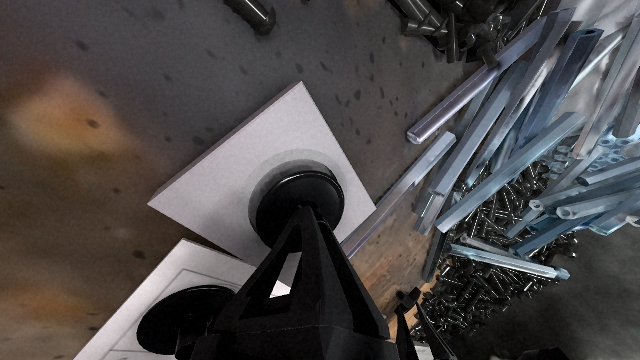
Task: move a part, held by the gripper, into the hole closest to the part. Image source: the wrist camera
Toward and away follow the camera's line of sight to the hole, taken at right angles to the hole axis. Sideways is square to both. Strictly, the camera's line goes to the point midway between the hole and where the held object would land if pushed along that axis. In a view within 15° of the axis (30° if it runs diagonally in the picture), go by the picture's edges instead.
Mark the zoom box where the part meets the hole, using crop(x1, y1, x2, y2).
crop(170, 120, 350, 300)
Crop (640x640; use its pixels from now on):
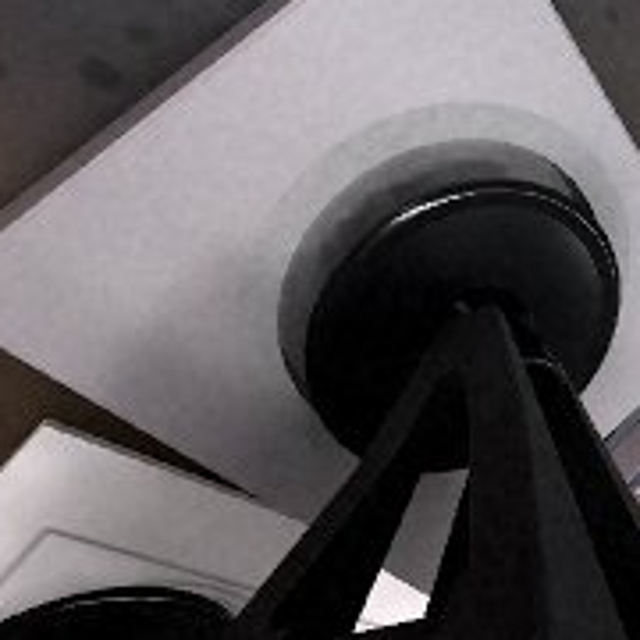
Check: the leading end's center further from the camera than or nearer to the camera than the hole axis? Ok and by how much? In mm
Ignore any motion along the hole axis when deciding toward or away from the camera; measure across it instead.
Further, 8.5 mm
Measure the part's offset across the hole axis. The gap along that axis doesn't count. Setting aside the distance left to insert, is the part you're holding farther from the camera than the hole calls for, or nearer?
Farther
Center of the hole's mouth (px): [457, 303]
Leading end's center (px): [474, 330]
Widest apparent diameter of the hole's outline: 347 px
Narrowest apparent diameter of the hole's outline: 281 px
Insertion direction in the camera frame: [-0.43, -0.36, 0.83]
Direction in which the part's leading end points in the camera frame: [-0.43, -0.37, 0.82]
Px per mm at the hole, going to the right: 4.5
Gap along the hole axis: 0.7 mm
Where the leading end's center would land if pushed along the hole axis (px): [473, 329]
